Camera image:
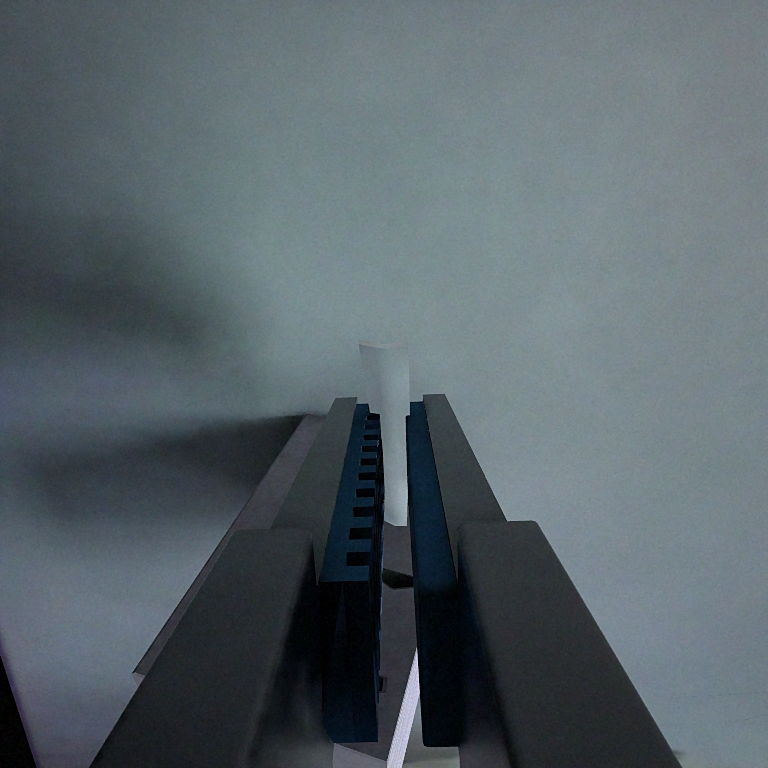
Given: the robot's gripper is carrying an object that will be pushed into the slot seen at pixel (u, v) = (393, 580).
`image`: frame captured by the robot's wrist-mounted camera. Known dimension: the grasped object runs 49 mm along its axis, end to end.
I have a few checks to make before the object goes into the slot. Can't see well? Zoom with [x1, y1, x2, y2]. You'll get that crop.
[270, 320, 580, 630]
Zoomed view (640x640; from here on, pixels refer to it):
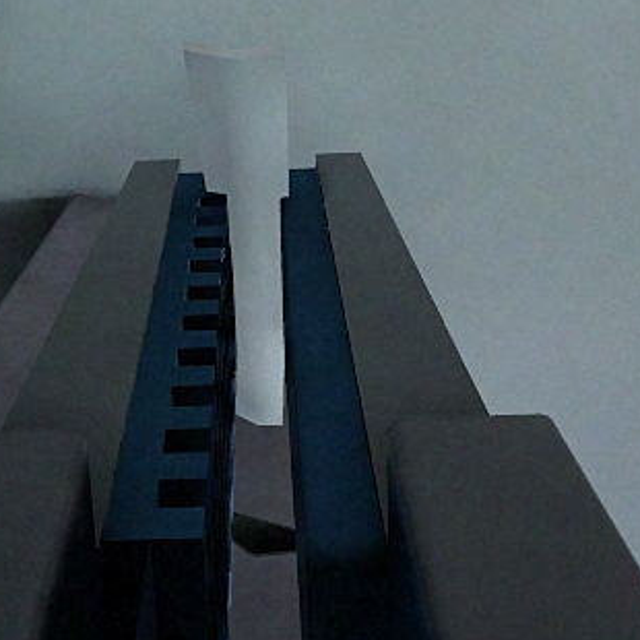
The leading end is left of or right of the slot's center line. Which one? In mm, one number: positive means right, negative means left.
-0.4
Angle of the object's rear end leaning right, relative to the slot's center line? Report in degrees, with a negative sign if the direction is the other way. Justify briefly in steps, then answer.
Leading end at (257, 417)
30 mm back along its center line: (243, 228)
If it were straight, that would be at (269, 167)
The difference has a component of 22.4 px left
At about 12.92 px/mm, that's 22.4 / 12.92 = 1.7 mm
Its rear end leans asin(1.7 / 30) = 3° that way, so its leading end points right
=> -3
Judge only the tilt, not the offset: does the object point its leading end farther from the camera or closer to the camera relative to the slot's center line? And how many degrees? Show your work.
If it were straight, the object would be seen about 40° from end-on
It's seen about 28° from end-on
Its rear end leans 40 - 28 = 12° closer to the camera, so its leading end points farther from the camera
=> farther, 12°
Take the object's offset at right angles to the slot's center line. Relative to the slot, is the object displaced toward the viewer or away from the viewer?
Away from the viewer
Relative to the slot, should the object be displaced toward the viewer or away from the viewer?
Toward the viewer
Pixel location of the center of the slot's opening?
(255, 536)
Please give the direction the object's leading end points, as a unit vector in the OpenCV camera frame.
[0.05, 0.66, 0.75]
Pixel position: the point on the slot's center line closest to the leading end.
(258, 485)
